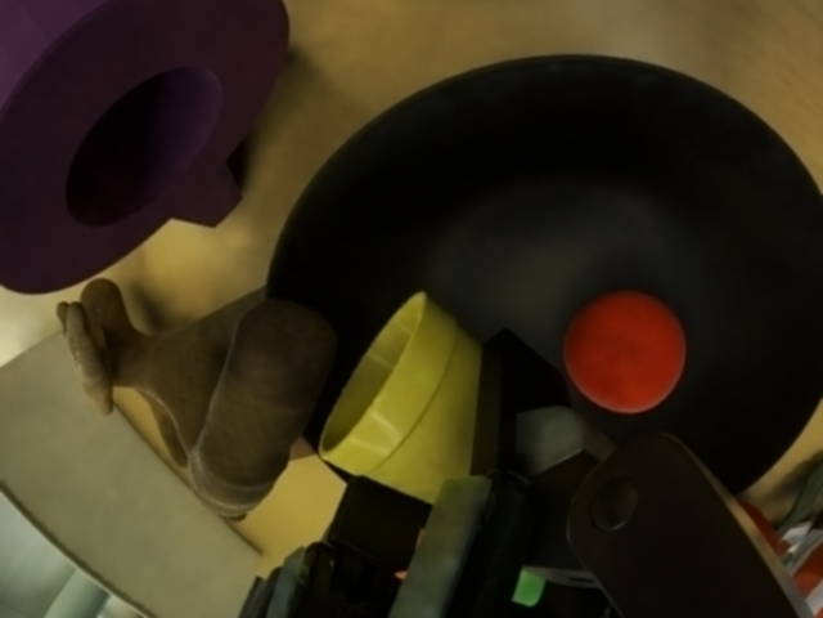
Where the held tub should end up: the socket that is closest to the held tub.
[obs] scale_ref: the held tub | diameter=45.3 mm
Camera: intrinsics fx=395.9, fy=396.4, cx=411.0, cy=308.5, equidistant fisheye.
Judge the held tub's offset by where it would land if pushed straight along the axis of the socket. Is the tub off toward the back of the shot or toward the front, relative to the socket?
Toward the back
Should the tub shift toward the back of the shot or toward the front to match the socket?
Toward the front
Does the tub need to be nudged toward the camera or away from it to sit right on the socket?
Toward it
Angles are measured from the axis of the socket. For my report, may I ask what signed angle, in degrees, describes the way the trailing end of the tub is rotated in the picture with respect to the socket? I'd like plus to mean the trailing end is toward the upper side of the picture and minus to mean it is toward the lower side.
+9.6°
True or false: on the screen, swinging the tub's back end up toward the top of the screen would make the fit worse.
True
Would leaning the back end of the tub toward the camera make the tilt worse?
Yes
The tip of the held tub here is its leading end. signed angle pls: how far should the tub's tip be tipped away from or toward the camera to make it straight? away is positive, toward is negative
-4.8°
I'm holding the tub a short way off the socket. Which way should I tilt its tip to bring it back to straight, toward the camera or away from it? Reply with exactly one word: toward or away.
toward
